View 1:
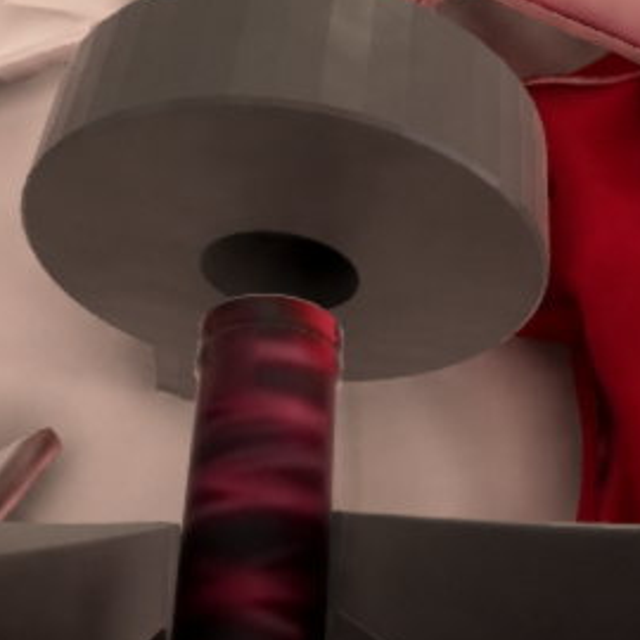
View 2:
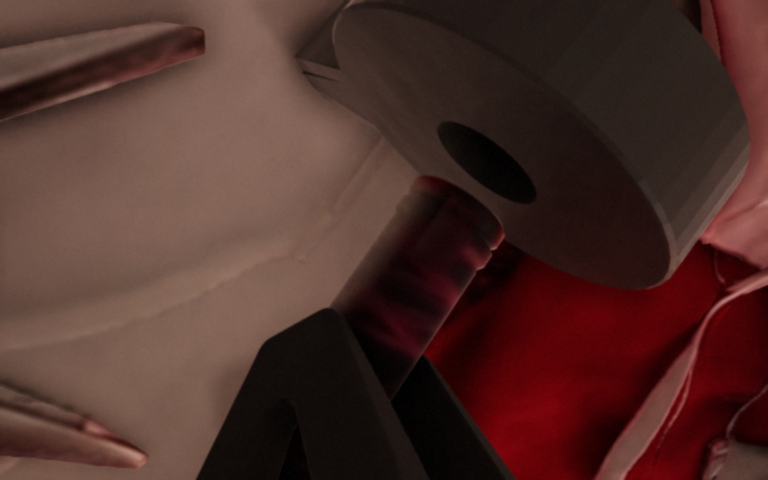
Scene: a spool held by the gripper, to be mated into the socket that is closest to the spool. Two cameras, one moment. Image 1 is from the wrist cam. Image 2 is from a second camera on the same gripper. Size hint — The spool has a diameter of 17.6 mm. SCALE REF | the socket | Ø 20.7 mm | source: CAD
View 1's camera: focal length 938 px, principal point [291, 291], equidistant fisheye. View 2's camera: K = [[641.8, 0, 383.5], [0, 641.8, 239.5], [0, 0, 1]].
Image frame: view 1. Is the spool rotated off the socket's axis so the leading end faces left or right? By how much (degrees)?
4° left
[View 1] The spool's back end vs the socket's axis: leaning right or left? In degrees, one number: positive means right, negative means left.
+4
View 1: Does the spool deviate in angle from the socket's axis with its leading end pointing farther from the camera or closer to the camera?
Farther
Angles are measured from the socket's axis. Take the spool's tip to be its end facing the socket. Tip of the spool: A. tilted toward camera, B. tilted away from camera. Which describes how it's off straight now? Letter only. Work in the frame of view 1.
B
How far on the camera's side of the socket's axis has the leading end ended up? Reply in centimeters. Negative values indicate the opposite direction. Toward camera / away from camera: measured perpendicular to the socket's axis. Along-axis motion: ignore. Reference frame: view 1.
+0.2
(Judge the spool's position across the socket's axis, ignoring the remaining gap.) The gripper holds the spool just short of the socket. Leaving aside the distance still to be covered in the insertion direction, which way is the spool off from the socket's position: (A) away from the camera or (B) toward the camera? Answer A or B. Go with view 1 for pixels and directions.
B
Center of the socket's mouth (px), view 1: [279, 274]
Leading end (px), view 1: [271, 326]
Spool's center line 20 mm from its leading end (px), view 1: [260, 480]
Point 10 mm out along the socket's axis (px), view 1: [268, 344]
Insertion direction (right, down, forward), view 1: [0.13, -0.87, 0.48]
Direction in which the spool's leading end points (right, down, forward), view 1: [0.06, -0.86, 0.51]
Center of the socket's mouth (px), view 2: [485, 163]
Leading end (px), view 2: [462, 203]
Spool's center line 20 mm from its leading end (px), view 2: [394, 302]
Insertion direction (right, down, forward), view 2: [0.63, -0.76, 0.14]
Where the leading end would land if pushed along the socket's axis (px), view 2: [492, 166]
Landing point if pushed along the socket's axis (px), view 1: [280, 268]
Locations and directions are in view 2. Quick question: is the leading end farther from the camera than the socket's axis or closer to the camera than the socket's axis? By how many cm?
0.1 cm closer
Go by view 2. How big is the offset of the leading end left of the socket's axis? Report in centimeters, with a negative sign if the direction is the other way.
-0.1
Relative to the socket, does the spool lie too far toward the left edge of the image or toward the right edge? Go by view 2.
It lies too far toward the right edge.
